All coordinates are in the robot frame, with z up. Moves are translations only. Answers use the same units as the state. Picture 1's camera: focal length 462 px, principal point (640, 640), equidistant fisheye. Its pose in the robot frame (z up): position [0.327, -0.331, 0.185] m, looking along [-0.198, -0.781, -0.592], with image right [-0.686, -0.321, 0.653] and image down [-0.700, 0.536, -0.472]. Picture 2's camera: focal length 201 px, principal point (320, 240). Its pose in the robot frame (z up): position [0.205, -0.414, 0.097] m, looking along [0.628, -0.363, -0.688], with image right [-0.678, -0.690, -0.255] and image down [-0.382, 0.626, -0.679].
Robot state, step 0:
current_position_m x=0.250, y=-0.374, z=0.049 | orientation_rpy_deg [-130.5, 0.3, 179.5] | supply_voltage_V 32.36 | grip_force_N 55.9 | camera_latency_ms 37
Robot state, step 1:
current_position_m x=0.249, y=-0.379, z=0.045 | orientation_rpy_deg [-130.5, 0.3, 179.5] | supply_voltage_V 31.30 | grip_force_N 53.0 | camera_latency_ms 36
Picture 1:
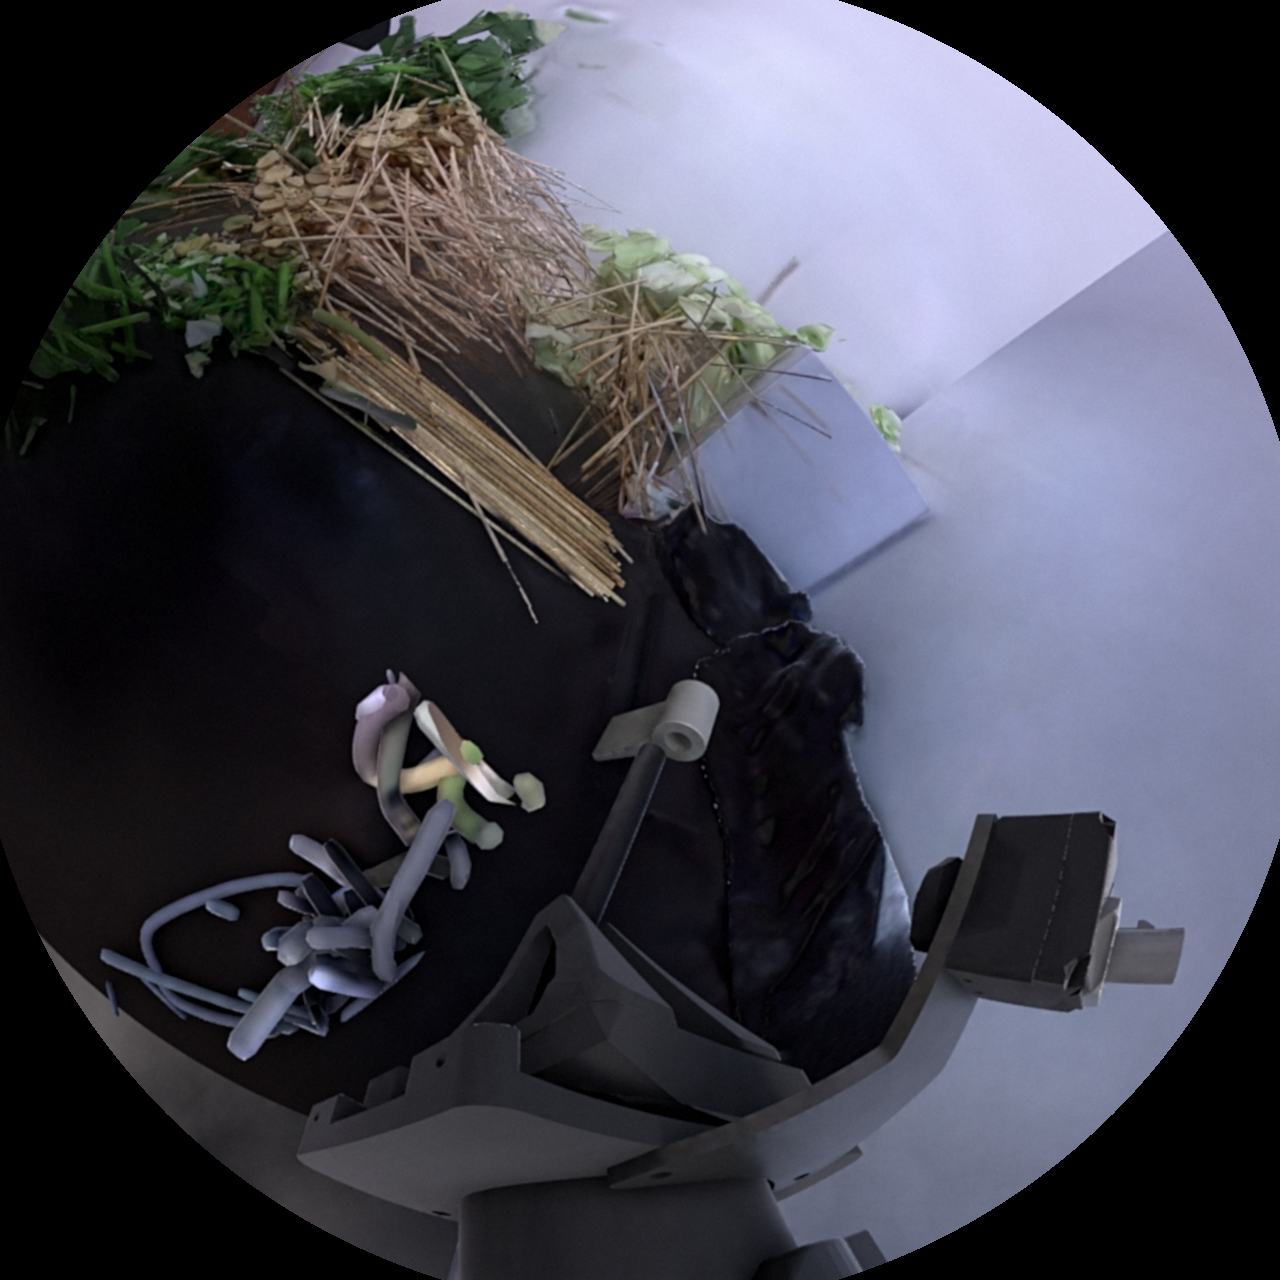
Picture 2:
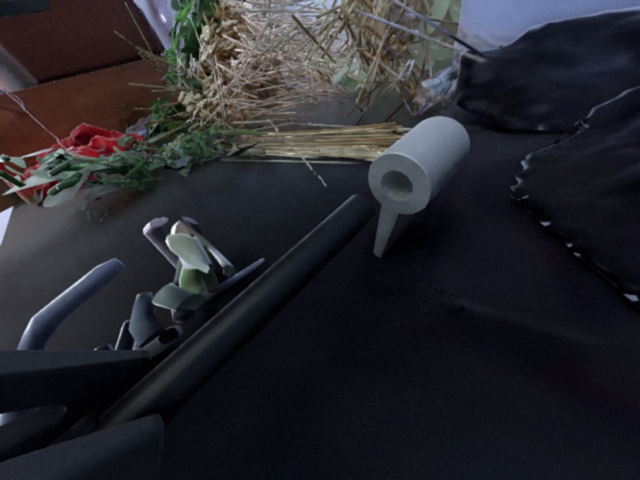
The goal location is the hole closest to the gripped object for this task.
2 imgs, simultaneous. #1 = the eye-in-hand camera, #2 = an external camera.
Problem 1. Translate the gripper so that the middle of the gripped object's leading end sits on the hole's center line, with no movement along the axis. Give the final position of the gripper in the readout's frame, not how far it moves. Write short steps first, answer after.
Now at x=0.249, y=-0.379, z=0.045
Move by x=-0.008, y=0.000, z=0.005
x: 0.249 - 0.008 = 0.241
y: -0.379 + 0.000 = -0.379
z: 0.045 + 0.005 = 0.050
=> x=0.241, y=-0.379, z=0.050
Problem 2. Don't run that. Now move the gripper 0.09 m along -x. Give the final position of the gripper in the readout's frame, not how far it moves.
x=0.159, y=-0.379, z=0.045
